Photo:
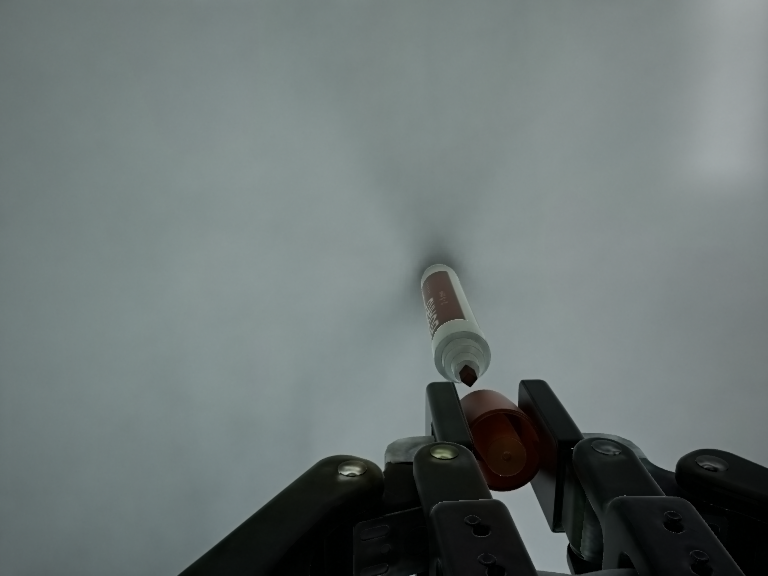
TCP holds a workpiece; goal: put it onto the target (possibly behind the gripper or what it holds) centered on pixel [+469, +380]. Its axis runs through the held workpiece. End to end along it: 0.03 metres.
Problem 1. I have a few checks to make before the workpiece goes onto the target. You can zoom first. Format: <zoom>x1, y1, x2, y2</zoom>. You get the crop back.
<zoom>380, 330, 580, 530</zoom>
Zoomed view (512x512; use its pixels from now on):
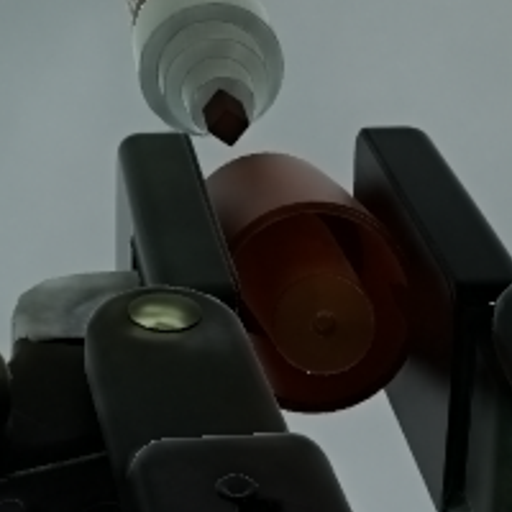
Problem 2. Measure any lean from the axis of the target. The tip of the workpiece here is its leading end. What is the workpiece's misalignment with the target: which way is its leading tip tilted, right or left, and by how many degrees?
Left, 5 degrees
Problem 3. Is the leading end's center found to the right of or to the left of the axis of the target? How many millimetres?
Right, 0.5 mm
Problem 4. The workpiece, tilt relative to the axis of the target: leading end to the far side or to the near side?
Far side
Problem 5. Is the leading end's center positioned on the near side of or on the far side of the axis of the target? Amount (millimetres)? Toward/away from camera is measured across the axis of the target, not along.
Far side, 8.2 mm
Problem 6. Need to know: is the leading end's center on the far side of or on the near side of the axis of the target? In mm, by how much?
Far side, 8.2 mm
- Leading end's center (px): (267, 235)
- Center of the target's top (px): (229, 128)
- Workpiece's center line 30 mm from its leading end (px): (324, 323)
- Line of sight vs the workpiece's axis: 17°
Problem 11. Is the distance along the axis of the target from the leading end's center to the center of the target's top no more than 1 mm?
No
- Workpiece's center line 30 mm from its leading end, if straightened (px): (317, 395)
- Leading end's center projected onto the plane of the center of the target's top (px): (253, 191)
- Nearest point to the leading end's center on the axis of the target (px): (241, 169)
